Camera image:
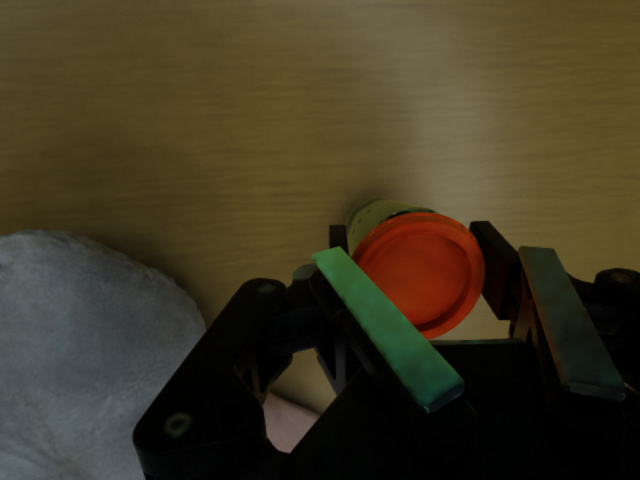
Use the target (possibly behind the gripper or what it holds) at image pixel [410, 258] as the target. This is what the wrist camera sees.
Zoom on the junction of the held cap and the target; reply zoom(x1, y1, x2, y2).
zoom(290, 190, 500, 400)
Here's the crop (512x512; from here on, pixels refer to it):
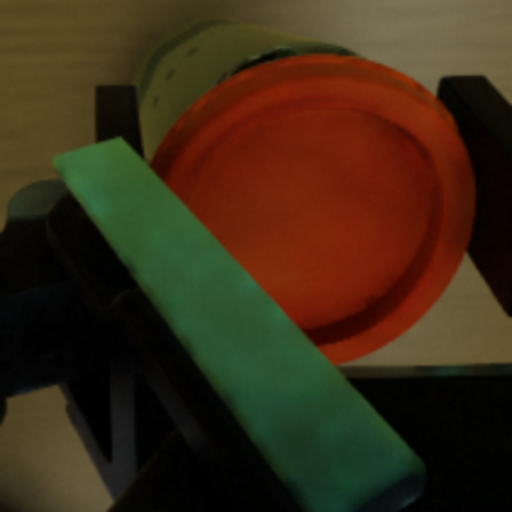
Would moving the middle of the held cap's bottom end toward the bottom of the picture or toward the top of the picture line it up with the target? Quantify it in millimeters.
up, 0.1 mm
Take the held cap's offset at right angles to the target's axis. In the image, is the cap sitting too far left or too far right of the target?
Left
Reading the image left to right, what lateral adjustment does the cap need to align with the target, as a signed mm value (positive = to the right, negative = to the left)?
+6.3 mm
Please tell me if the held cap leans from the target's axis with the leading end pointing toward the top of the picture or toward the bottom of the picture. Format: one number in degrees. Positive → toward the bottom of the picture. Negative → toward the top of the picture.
-7
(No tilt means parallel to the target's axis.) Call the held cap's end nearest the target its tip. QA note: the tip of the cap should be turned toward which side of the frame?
Left
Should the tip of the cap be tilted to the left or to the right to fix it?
The tip should be tilted to the left.
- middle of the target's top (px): (294, 167)
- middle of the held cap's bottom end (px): (302, 211)
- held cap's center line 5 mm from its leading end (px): (310, 226)
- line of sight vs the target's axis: 25°
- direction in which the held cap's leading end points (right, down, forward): [-0.02, -0.37, 0.93]
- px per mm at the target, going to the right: 5.4
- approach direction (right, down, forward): [-0.11, -0.25, 0.96]
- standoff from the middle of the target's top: 22.9 mm
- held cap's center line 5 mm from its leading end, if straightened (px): (313, 222)
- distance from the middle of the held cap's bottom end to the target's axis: 6.3 mm
